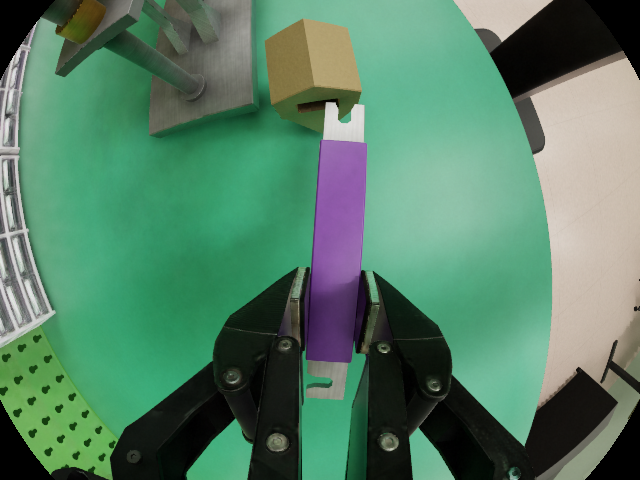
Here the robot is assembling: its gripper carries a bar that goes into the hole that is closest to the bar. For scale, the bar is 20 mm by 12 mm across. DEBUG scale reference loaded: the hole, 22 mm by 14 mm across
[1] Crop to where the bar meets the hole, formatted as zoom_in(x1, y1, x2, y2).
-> zoom_in(240, 10, 470, 240)
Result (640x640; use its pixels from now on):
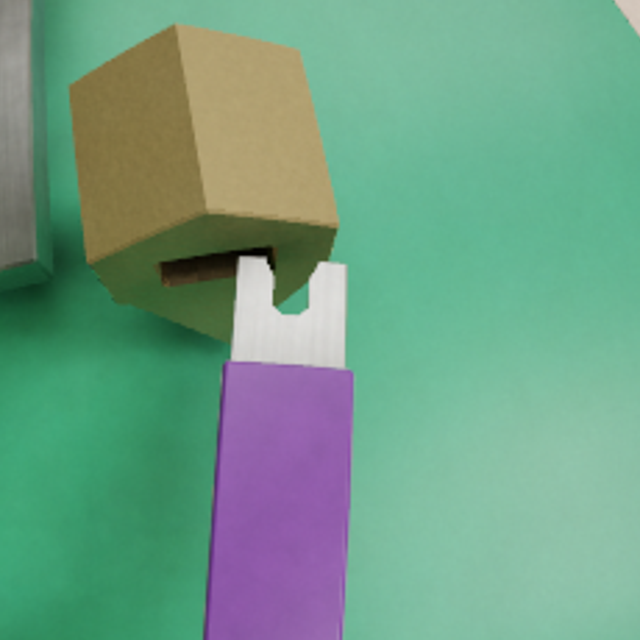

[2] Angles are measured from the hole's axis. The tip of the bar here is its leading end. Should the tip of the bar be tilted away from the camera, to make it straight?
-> No

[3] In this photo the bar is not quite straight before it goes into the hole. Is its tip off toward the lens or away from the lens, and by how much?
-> Away from the lens, 11°

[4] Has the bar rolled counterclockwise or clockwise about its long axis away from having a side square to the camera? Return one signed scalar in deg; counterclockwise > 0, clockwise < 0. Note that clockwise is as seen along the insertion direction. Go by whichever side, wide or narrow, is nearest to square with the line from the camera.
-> -2

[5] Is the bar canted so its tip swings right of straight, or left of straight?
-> Right

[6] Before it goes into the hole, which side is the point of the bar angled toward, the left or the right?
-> It's angled toward the right.

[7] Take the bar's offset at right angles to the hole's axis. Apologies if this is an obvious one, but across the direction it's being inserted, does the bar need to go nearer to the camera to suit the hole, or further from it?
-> further

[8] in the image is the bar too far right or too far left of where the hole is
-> too far right

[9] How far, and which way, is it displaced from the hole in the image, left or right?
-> 13 mm right

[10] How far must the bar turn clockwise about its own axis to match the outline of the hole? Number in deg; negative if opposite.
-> -1

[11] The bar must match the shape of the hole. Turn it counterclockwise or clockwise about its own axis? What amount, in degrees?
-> 1° counterclockwise
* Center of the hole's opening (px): (217, 266)
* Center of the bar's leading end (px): (291, 264)
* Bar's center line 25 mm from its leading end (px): (285, 399)
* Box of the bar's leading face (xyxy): [237, 255, 347, 275]
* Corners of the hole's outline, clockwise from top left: (152, 263), (277, 245), (275, 271), (163, 287)
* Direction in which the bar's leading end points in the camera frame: [0.07, -1.00, 0.00]
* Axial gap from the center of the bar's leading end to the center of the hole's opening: 6 mm
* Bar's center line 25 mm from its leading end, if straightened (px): (315, 405)
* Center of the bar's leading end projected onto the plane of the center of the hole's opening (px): (286, 234)
